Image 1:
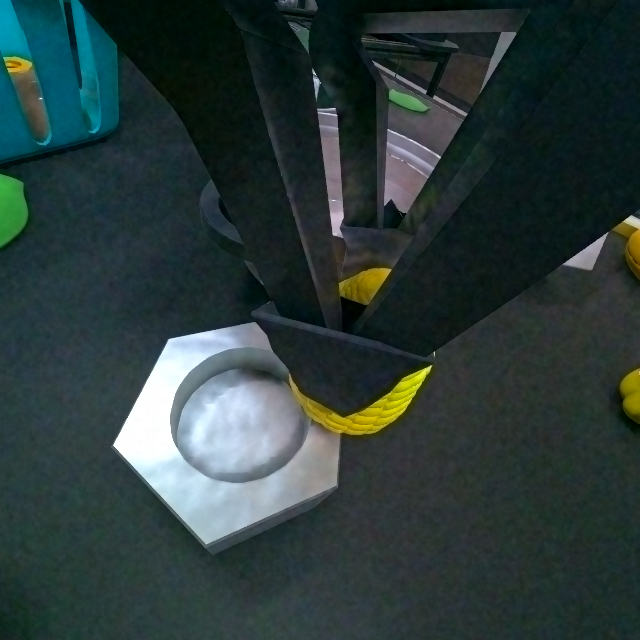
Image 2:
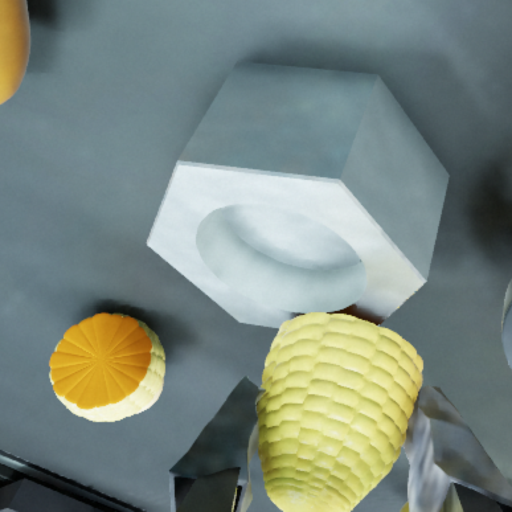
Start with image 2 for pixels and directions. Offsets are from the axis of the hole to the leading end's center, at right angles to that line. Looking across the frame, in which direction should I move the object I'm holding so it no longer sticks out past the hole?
To the left.
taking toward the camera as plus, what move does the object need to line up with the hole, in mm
+22.1 mm
